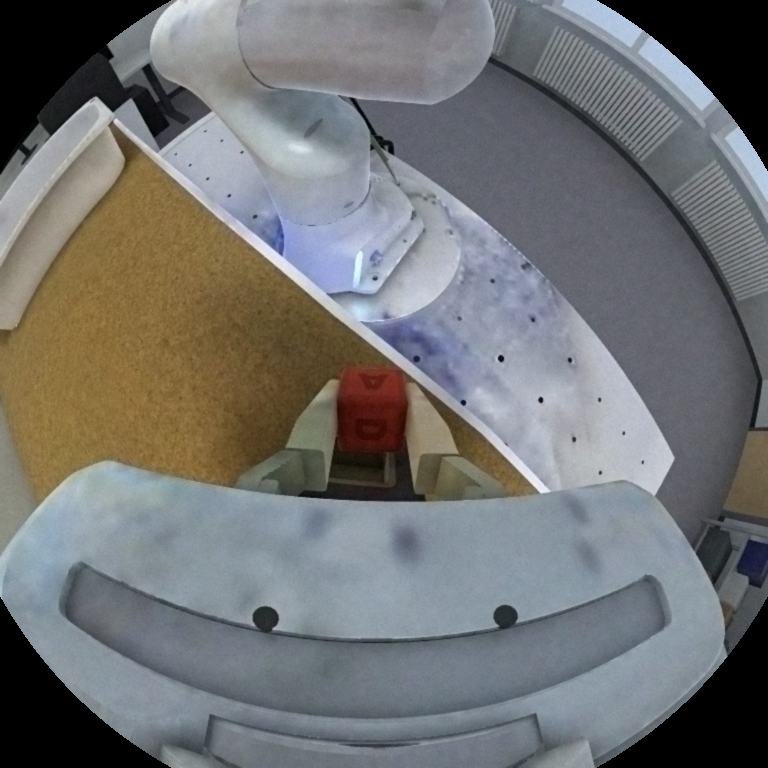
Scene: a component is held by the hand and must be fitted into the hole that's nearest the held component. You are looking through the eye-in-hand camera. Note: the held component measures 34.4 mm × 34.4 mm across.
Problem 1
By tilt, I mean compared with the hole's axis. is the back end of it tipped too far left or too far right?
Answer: left

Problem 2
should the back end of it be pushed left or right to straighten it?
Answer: right

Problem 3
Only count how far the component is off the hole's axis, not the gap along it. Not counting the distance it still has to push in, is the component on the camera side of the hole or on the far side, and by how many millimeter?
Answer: On the far side, 12.0 mm.

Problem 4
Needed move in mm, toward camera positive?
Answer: 12.0 mm

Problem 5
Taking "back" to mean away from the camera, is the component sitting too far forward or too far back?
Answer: too far back

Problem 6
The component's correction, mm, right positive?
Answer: -9.0 mm

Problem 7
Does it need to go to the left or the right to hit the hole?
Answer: left

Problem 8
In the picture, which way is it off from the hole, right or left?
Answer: right

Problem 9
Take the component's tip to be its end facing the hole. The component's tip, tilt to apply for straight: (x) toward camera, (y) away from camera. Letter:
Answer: x

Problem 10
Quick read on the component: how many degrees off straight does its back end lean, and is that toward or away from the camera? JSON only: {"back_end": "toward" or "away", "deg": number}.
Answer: {"back_end": "toward", "deg": 10}

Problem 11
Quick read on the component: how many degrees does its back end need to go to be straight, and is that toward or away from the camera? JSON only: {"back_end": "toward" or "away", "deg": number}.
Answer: {"back_end": "away", "deg": 10}
